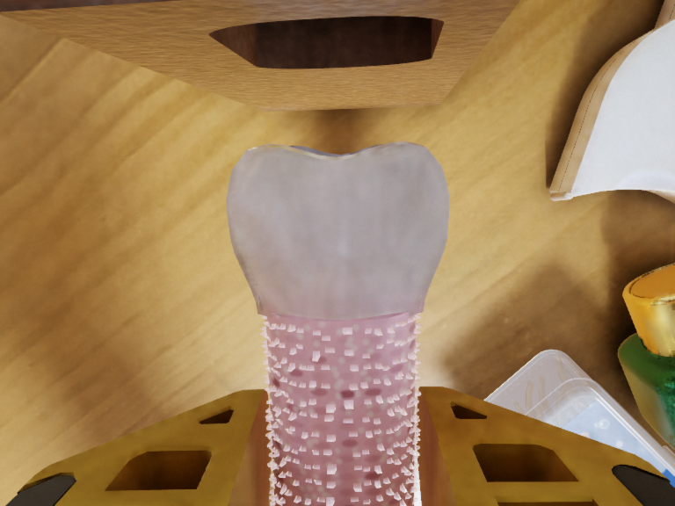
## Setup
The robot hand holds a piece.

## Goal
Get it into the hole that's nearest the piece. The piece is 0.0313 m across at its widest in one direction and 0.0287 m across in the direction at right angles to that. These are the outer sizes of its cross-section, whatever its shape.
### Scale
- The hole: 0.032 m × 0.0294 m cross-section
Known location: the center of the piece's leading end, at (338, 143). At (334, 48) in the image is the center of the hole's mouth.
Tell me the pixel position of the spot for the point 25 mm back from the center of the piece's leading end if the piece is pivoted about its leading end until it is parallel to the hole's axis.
(342, 308)

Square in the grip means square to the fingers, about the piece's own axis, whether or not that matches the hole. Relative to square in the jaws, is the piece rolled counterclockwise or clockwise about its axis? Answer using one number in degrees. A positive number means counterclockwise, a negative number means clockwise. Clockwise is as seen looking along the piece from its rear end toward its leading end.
0.9

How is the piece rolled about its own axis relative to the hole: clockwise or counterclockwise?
clockwise

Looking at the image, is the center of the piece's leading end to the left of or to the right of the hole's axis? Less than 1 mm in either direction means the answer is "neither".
neither

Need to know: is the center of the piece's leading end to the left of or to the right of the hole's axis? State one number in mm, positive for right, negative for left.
0.3

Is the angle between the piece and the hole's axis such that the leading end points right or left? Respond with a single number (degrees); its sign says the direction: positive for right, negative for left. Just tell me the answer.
0.4

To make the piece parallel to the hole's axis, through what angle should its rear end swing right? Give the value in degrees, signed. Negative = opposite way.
0.4

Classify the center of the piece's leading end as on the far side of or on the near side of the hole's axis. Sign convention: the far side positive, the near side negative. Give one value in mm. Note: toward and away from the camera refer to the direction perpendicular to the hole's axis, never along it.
-1.8

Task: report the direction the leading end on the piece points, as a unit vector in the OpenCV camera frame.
[-0.02, -0.98, -0.20]

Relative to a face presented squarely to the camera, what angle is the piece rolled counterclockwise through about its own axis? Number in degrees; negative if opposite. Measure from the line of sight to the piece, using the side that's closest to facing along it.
1.3

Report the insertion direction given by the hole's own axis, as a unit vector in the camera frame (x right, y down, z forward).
[-0.03, -0.98, -0.17]

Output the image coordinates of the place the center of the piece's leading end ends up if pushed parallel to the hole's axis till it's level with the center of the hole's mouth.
(335, 45)

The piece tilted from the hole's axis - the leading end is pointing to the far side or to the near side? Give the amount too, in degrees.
near side, 1.3°

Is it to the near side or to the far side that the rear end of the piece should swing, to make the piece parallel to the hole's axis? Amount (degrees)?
near side, 1.3°

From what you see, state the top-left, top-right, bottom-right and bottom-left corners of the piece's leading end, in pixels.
(237, 143), (433, 140), (405, 143), (275, 145)
